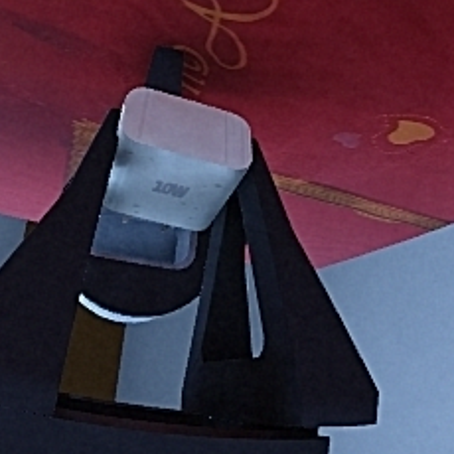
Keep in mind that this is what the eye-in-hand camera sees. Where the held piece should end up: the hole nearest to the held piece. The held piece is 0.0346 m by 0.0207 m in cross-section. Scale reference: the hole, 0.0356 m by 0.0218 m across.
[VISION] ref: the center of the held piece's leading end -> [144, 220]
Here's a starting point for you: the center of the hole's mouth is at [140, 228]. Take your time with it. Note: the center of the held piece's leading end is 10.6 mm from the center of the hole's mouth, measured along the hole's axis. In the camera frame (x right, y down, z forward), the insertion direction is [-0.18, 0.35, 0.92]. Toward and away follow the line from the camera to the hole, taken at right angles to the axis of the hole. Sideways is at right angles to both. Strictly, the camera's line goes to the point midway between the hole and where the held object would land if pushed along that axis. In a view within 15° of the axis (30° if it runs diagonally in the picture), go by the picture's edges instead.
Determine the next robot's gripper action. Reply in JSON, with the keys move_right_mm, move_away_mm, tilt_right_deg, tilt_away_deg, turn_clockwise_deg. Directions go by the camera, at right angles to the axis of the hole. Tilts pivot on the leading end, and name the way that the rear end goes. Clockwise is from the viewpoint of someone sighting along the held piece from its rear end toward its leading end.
{"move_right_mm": -0.1, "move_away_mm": 0.2, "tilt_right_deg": -1, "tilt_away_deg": -18, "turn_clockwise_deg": -2}
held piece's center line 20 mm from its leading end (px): [161, 185]
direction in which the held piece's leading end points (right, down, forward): [-0.30, 0.59, 0.75]
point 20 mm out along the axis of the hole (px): [148, 212]
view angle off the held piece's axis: 35°
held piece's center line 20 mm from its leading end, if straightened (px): [152, 202]
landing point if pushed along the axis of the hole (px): [140, 229]
